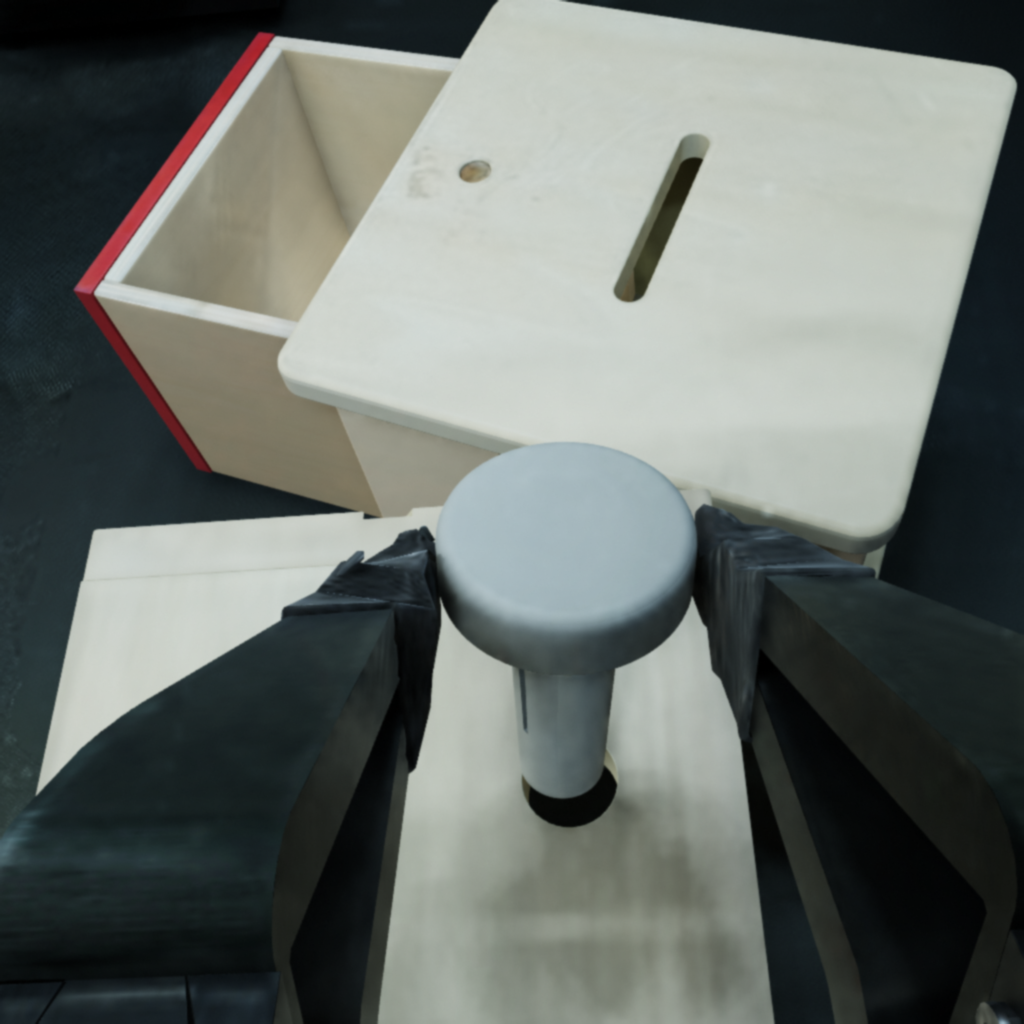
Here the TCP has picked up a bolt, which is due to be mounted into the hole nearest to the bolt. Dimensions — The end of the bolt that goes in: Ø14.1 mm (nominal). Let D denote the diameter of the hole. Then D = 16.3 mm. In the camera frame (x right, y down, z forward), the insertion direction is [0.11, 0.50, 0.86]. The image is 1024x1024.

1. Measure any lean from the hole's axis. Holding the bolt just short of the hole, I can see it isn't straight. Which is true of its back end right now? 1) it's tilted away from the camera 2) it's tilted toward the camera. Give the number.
1
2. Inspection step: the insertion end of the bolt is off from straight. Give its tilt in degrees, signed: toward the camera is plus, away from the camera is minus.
13°
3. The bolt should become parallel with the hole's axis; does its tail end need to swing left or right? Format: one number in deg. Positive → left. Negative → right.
8
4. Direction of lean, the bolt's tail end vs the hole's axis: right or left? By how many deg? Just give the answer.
Right, 8°
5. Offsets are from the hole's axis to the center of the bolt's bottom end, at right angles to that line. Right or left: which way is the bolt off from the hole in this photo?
It's off to the left.
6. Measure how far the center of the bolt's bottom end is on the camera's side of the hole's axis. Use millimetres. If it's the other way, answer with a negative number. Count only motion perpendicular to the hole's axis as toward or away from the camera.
0.2
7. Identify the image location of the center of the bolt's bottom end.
[561, 762]
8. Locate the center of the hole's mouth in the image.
[569, 778]
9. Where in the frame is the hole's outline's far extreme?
[558, 733]
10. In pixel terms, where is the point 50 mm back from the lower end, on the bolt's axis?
[565, 553]
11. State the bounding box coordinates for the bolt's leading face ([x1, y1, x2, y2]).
[519, 726, 604, 799]
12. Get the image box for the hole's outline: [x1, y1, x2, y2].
[522, 733, 617, 826]
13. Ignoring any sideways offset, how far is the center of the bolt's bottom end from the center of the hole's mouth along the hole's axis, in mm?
10.3 mm
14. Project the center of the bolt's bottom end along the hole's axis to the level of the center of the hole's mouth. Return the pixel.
[566, 780]
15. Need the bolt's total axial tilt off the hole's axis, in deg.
16°
